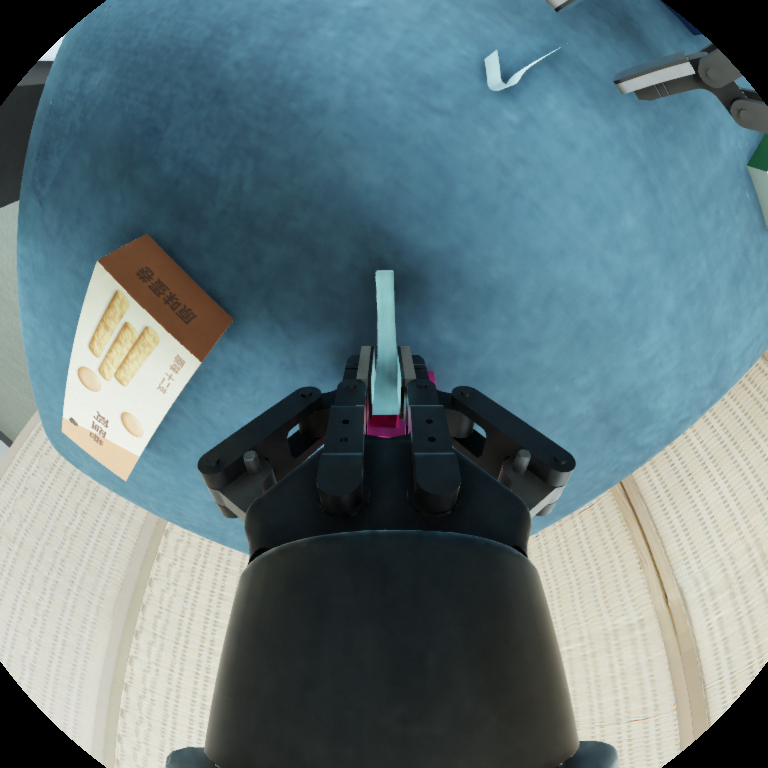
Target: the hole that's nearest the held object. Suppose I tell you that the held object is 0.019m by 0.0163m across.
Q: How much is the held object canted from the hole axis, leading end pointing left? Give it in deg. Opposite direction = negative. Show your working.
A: Leading end at (384, 406)
50 mm back along its center line: (382, 320)
If it were straight, that would be at (390, 331)
The difference has a component of 9.5 px left
At about 1.99 px/mm, that's 9.5 / 1.99 = 4.8 mm
Its rear end leans asin(4.8 / 50) = 6° that way, so its leading end points right
So: -6

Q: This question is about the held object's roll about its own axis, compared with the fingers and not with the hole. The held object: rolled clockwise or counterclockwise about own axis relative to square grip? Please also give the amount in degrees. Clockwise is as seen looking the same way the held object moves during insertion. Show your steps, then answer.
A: Across its leading end, its midline runs from (369, 407) to (398, 406)
Square in the fingers, that would run from (369, 407) to (398, 406)
So it's rolled about 0°
So: 0 degrees

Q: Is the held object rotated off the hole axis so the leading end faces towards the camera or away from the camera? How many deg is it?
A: 16 degrees towards

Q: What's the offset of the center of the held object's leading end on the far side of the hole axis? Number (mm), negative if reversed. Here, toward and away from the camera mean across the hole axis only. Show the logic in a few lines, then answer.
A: Leading end at (384, 406), hole at (384, 414)
Gap along the axis ≈ 4.4 mm
Pushed straight in, it lands at (383, 412)
Its miss has a component of 2.3 px away from the camera
Scale that way ≈ 1.2 px/mm
Offset = 2.3 / 1.2 = 1.9 mm
So: +1.9

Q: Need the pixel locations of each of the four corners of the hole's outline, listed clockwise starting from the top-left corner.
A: (370, 402), (398, 404), (399, 427), (368, 426)

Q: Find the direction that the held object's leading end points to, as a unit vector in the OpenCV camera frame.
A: [0.02, 0.92, 0.39]
